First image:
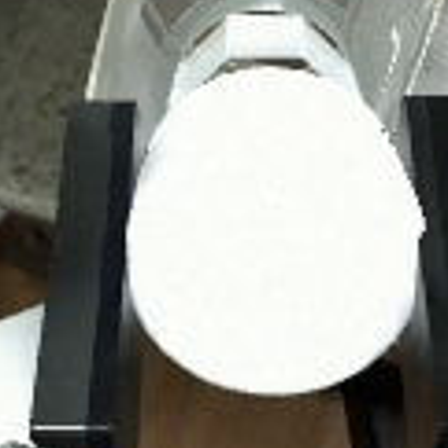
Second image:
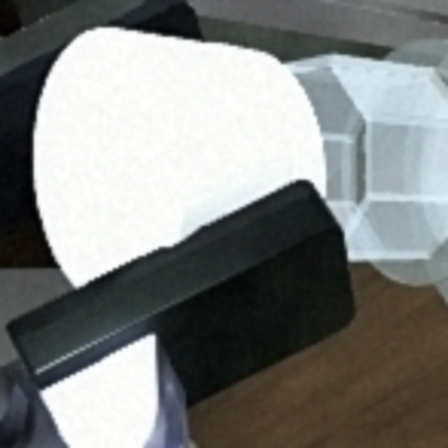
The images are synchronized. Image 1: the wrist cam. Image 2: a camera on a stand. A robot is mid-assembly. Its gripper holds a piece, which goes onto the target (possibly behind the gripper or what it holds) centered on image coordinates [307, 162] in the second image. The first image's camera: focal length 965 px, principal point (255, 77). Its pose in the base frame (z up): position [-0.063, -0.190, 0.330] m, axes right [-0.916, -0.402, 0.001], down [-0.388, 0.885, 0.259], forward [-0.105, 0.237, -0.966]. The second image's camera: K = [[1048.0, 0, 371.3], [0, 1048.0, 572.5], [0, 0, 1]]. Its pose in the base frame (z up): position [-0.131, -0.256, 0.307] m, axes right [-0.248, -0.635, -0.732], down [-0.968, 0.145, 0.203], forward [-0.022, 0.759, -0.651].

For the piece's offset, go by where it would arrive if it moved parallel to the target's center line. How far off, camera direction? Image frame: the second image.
2 mm too far from the camera.
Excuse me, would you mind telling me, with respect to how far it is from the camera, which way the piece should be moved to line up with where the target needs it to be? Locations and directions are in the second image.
Nearer the camera
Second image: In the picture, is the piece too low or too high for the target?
It's too low in the picture.
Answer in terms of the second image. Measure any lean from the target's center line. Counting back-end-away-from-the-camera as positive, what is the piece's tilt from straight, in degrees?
-2 degrees
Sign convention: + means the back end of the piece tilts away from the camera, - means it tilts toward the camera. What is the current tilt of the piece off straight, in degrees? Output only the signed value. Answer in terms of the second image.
-2
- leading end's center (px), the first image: (269, 194)
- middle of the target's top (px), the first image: (265, 139)
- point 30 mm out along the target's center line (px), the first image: (269, 238)
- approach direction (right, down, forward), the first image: [0.00, -0.26, 0.97]
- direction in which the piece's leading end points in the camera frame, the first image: [-0.01, -0.22, 0.98]
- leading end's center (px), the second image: (243, 186)
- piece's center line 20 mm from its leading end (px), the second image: (105, 175)
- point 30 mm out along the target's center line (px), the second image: (101, 148)
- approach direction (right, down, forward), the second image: [0.73, -0.20, 0.65]
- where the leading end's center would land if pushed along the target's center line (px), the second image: (295, 188)
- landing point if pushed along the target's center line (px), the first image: (268, 169)
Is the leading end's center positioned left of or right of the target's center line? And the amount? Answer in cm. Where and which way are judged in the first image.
0.0 cm
